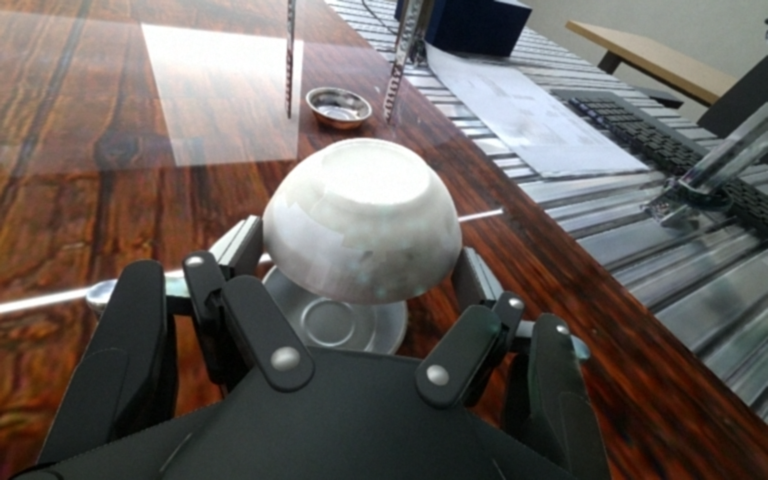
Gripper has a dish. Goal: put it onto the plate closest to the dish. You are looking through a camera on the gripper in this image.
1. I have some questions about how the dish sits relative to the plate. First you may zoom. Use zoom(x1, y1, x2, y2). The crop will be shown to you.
zoom(150, 60, 530, 440)
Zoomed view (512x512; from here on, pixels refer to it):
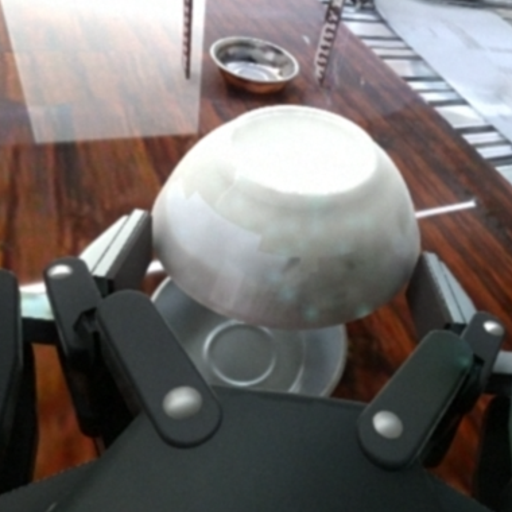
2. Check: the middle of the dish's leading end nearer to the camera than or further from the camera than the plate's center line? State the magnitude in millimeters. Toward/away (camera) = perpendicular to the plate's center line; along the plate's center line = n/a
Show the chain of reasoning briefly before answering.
Bottom at (291, 218), plate at (250, 326)
Gap along the axis ≈ 28.9 mm
Pushed straight on, it lands at (277, 265)
Its miss has a component of 65.3 px further from the camera
Scale that way ≈ 2.04 px/mm
Offset = 65.3 / 2.04 = 32.0 mm
=> 32.0 mm further
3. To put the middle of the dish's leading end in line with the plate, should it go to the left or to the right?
Left
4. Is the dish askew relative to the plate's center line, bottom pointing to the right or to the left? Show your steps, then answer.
Bottom at (291, 218)
30 mm back along its center line: (301, 151)
If it were straight, that would be at (309, 154)
The difference has a component of 8.6 px to the left
At about 3.04 px/mm, that's 8.6 / 3.04 = 2.8 mm
Its rear end leans asin(2.8 / 30) = 5° that way, so its bottom points to the right
=> Right
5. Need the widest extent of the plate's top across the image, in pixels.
209
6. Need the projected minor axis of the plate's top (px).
182
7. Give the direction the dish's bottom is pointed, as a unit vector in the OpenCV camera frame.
[-0.15, 0.69, 0.70]
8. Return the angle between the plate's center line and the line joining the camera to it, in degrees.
32
